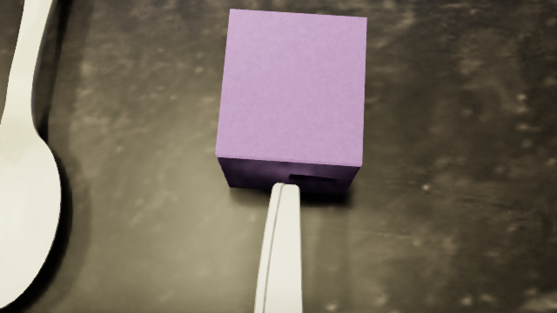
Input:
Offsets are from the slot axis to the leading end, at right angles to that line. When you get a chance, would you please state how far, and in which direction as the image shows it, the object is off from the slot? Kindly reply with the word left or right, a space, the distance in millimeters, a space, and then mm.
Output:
left 6.9 mm
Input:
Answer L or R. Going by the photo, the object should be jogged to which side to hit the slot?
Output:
R
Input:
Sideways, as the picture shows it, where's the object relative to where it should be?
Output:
Too far left
